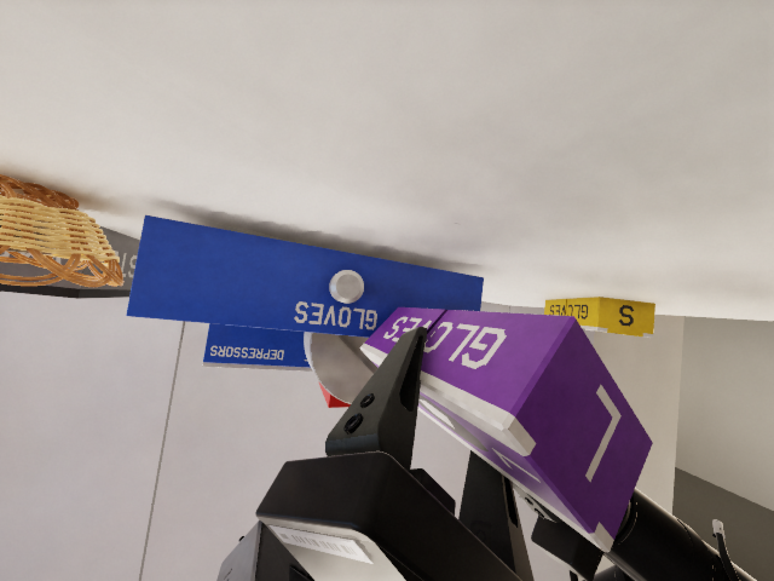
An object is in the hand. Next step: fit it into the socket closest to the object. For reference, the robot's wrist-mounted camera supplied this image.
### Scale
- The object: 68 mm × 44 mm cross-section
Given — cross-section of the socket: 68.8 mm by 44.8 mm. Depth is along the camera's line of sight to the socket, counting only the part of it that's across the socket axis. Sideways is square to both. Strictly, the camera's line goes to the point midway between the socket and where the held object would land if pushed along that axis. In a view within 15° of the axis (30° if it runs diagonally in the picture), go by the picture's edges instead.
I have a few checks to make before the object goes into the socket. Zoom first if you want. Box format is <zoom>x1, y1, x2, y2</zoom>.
<zoom>220, 121, 680, 581</zoom>
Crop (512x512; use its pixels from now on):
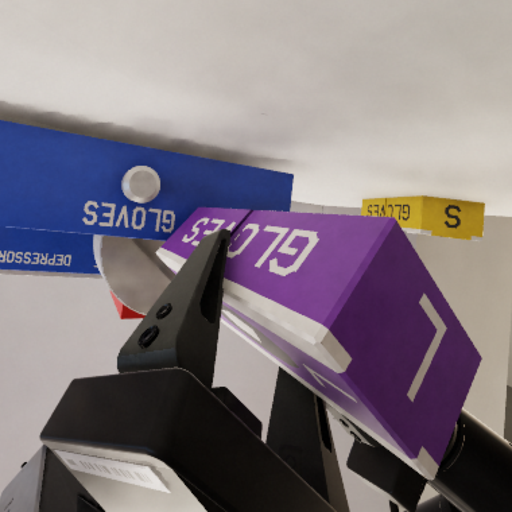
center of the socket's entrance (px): (172, 245)
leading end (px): (208, 262)
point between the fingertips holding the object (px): (260, 281)
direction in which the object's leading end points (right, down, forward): [-0.40, 0.04, 0.92]
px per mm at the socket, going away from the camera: 1.0
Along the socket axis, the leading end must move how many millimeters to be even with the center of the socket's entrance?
Hard to tell at this size: probably 51 to 78 mm. A closer look would settle it.
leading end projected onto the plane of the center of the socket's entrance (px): (173, 246)
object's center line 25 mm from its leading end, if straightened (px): (228, 272)
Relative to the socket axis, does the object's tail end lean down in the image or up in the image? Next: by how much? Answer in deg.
1.1° up
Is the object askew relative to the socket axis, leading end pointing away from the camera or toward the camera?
away
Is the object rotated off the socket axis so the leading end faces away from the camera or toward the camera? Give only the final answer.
away
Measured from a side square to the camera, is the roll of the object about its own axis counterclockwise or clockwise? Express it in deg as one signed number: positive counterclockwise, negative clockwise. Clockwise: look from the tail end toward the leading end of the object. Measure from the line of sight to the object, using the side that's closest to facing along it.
-22.2
